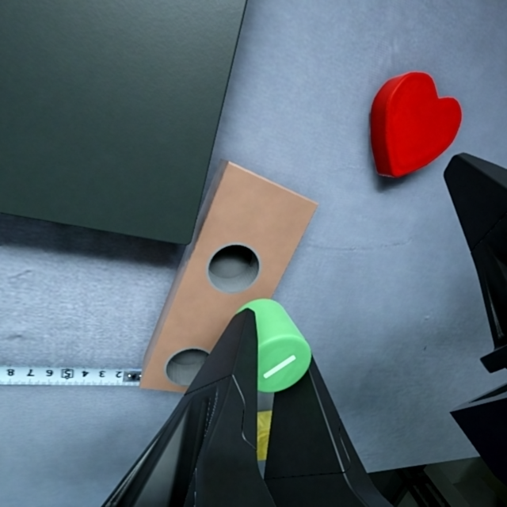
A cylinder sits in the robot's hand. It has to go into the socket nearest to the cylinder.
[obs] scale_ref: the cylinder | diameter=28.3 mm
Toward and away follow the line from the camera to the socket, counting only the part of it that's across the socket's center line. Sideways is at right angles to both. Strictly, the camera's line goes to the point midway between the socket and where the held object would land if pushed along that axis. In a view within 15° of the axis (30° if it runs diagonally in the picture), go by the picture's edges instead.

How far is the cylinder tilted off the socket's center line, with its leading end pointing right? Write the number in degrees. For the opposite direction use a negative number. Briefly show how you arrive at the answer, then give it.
Leading end at [258, 323]
20 mm back along its center line: [272, 351]
If it were straight, that would be at [271, 352]
The difference has a component of 1.0 px right
At about 2.4 px/mm, that's 1.0 / 2.4 = 0.4 mm
Its tail end leans asin(0.4 / 20) = 1° that way, so its leading end points left
So: -1
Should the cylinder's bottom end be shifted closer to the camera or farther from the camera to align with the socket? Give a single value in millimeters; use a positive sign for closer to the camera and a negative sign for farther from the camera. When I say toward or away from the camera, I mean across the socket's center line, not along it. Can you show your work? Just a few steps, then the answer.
Leading end at [258, 323], socket at [234, 269]
Gap along the axis ≈ 30.8 mm
Pushed straight in, it lands at [244, 291]
Its miss has a component of 24.7 px farther from the camera
Scale that way ≈ 1.51 px/mm
Offset = 24.7 / 1.51 = 16.4 mm
So: +16.4
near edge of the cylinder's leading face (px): [248, 301]
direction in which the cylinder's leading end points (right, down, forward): [-0.28, -0.36, 0.89]
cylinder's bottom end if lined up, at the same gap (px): [247, 297]
